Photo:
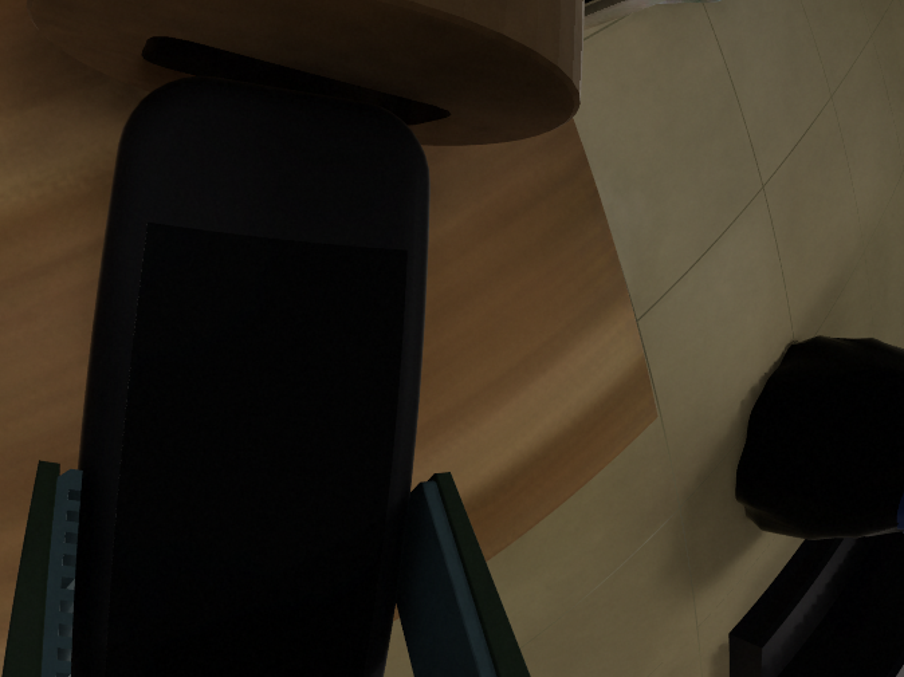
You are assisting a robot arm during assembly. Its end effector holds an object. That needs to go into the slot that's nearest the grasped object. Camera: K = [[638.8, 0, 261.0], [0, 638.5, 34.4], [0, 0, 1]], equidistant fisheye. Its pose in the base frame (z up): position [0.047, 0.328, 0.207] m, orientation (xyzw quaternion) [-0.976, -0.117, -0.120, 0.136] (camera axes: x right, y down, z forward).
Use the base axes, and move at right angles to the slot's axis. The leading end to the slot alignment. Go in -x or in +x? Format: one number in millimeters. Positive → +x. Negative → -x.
3.0
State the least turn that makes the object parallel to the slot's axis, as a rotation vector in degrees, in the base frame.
[8, 0, -4]
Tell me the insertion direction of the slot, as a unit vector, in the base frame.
[0.00, 1.00, 0.00]
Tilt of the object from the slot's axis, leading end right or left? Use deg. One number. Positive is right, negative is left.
-6
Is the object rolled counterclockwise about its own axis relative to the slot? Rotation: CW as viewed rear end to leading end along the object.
yes
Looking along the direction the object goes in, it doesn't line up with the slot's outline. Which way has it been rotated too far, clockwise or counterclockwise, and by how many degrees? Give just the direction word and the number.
counterclockwise 3
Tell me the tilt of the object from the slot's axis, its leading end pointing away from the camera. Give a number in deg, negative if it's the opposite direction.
7
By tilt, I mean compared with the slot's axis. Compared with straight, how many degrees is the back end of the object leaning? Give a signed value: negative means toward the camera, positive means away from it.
-7°
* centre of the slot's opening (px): [296, 87]
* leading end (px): [279, 99]
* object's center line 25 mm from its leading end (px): [269, 219]
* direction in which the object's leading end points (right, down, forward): [0.09, -0.91, 0.41]
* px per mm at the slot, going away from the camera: 1.1
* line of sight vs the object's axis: 71 degrees
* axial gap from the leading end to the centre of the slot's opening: 3.3 mm
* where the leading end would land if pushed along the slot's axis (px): [282, 84]
